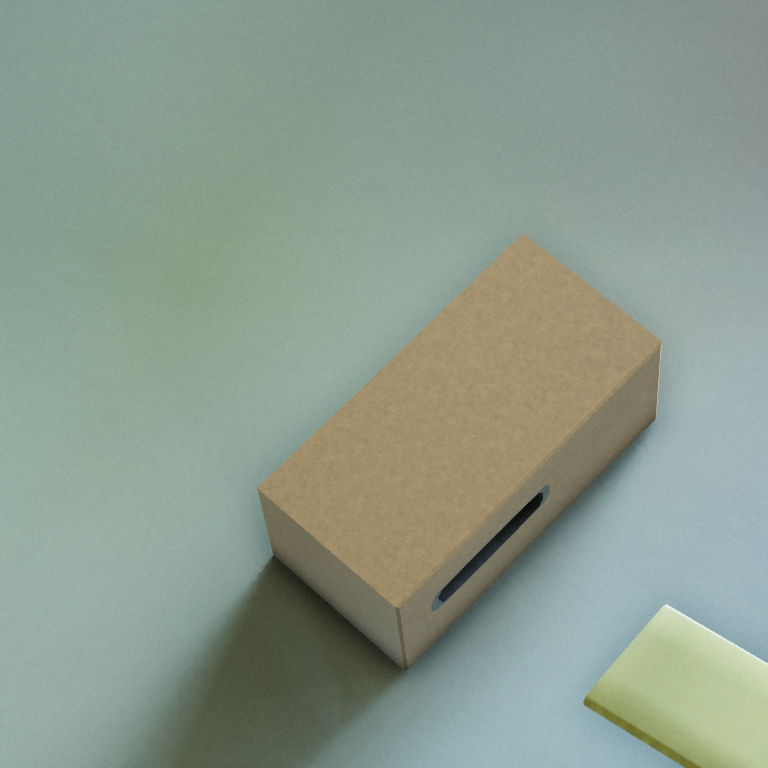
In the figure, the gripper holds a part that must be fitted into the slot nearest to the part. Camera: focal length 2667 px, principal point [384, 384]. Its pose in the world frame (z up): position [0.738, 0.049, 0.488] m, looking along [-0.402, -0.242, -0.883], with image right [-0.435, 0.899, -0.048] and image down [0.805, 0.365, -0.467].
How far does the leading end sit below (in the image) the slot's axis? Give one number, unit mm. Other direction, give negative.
-0.9
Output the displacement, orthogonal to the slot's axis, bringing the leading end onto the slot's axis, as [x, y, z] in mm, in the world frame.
[-2.2, 0.7, -10.1]
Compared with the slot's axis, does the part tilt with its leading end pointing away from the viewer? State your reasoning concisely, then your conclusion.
If it were straight, the part would be seen about 77° from end-on
It's seen about 68° from end-on
Its rear end leans 77 - 68 = 9° toward the viewer, so its leading end points away from the viewer
Answer: yes
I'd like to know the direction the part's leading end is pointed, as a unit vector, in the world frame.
[-0.22, -0.96, -0.19]
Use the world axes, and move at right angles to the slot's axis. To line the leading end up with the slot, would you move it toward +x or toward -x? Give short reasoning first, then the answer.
Move toward the bottom of the picture ≈ 0.9 mm, along [0.90, -0.29, -0.31]
Move away from the viewer ≈ 10.3 mm, along [-0.29, 0.10, -0.95]
x: 0.9 × 0.9 + 10.3 × -0.29 = -2.2 mm
Answer: -x
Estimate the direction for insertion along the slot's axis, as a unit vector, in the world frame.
[-0.31, -0.95, 0.00]
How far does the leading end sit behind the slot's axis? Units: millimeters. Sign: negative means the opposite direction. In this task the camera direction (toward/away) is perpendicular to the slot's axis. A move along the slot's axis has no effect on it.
-10.3
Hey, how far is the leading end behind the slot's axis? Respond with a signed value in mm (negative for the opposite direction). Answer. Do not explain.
-10.3
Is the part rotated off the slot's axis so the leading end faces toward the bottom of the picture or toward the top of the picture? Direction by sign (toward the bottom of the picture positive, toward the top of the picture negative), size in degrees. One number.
8
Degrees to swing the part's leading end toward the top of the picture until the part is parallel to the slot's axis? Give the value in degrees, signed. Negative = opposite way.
8
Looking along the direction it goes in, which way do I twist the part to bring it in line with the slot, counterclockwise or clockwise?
Twist it 5° counterclockwise.
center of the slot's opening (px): [491, 547]
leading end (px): [625, 654]
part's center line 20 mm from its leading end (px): [712, 706]
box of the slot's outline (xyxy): [437, 488, 543, 607]
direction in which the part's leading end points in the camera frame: [-0.76, -0.43, 0.49]
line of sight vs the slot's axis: 73°
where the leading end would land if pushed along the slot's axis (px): [482, 534]
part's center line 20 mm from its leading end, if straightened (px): [707, 722]
